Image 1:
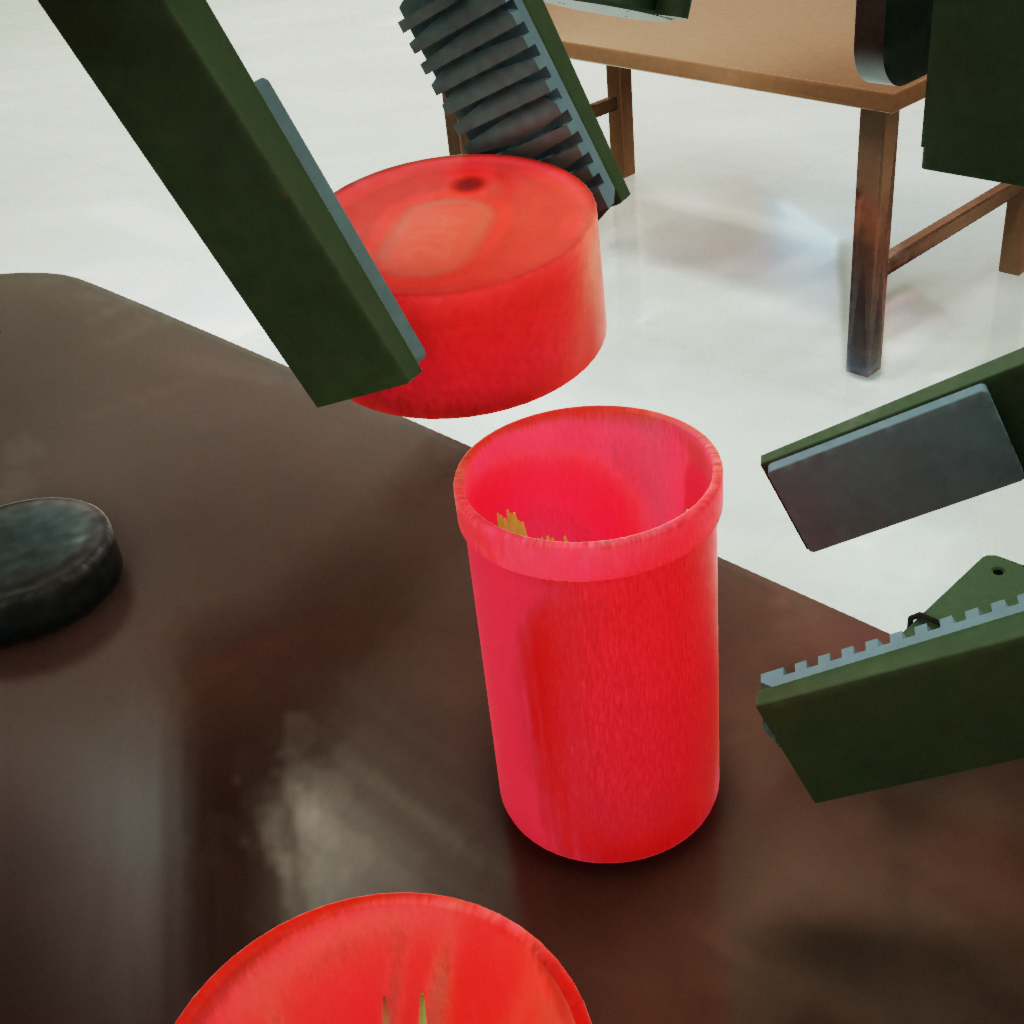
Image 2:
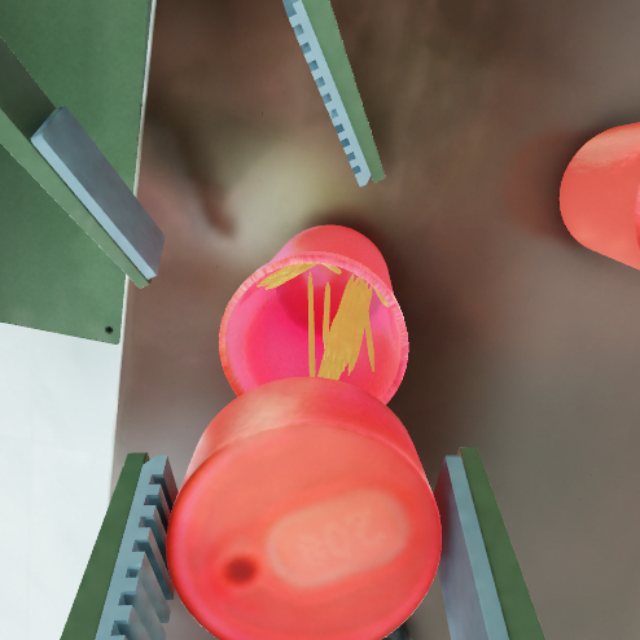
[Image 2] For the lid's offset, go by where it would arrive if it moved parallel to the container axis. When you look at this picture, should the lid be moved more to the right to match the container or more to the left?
left
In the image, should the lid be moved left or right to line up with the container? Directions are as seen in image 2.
Left
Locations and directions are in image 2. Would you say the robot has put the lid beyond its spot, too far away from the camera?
Yes
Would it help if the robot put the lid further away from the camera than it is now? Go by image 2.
No
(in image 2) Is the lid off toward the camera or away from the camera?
away from the camera
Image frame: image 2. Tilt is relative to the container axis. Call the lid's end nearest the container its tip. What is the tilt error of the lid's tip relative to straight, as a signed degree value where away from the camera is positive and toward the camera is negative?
+4°
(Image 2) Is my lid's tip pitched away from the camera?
Yes.
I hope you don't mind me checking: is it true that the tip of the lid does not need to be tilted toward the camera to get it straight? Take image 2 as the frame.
No
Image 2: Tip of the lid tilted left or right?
Left
